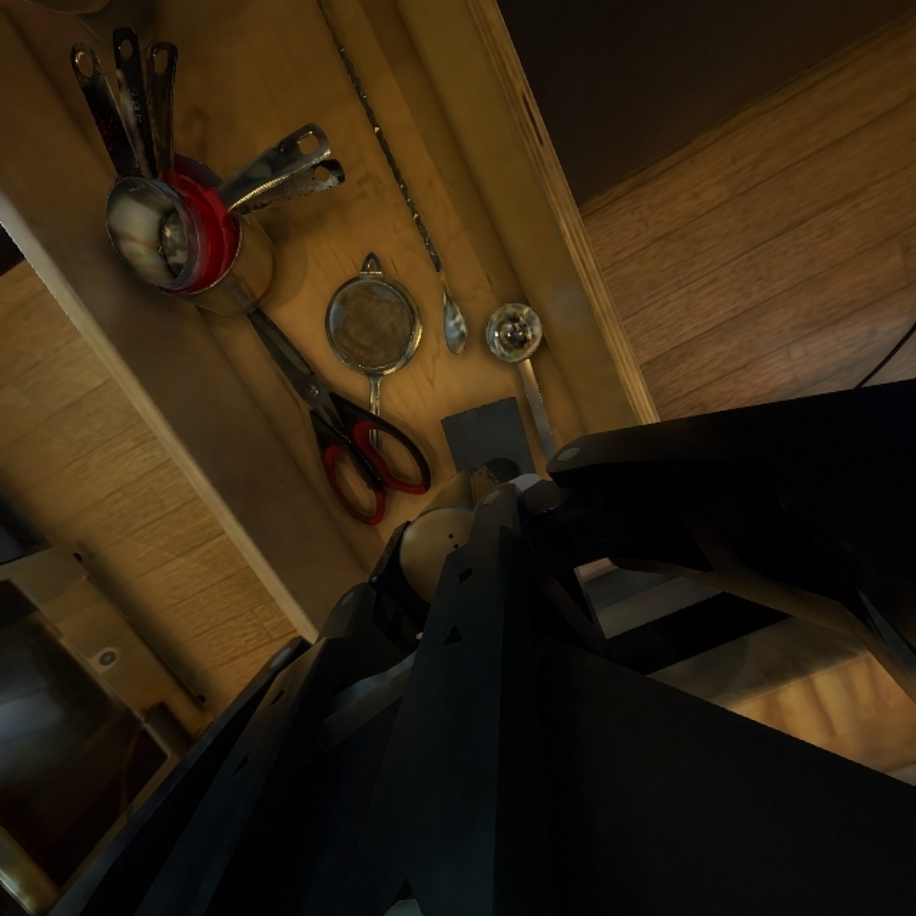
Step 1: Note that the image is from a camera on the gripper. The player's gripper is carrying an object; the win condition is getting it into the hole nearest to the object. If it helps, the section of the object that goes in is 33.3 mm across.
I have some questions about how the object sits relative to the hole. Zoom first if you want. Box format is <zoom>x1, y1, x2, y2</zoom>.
<zoom>370, 410, 580, 620</zoom>
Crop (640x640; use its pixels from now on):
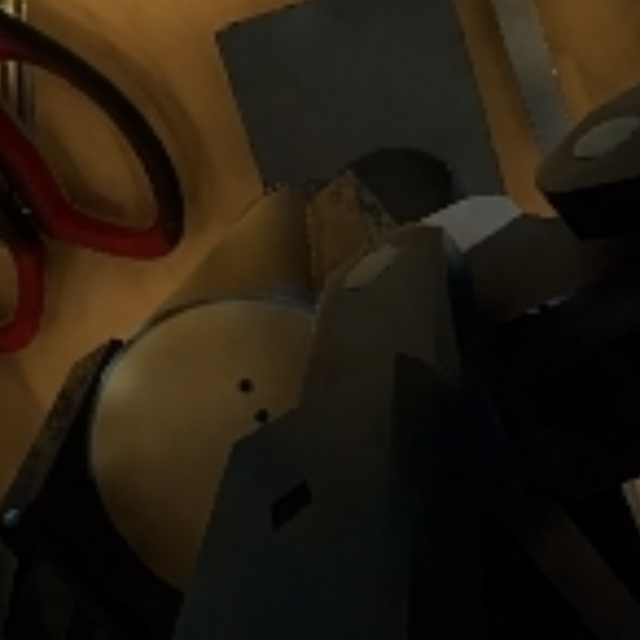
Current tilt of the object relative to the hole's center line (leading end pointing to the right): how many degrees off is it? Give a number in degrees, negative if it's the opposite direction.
4
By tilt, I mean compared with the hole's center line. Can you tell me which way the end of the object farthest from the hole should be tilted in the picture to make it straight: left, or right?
Right
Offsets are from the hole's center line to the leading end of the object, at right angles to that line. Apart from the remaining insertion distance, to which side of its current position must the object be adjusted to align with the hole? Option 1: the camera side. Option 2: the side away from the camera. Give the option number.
2
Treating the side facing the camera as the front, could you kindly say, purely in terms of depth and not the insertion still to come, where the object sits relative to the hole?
In front of it
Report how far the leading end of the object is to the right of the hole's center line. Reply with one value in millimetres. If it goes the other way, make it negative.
-20
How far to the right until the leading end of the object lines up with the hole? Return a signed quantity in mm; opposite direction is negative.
20
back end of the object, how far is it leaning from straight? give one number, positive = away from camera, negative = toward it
-7°
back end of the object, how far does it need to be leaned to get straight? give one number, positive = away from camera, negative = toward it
+7°
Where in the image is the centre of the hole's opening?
[395, 219]
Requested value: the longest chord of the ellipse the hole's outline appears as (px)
151 px
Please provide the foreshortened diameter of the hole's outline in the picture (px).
142 px
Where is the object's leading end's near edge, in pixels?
[289, 181]
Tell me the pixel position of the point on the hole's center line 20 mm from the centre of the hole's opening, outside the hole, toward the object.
[406, 242]
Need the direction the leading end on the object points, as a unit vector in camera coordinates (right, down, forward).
[0.12, -0.09, 0.99]
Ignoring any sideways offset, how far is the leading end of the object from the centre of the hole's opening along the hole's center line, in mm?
Can't tell exactly from this far: probably 57 to 81 mm. A closer look would settle it.
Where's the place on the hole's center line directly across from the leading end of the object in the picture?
[438, 315]
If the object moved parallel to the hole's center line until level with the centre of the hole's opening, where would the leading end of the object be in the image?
[305, 184]
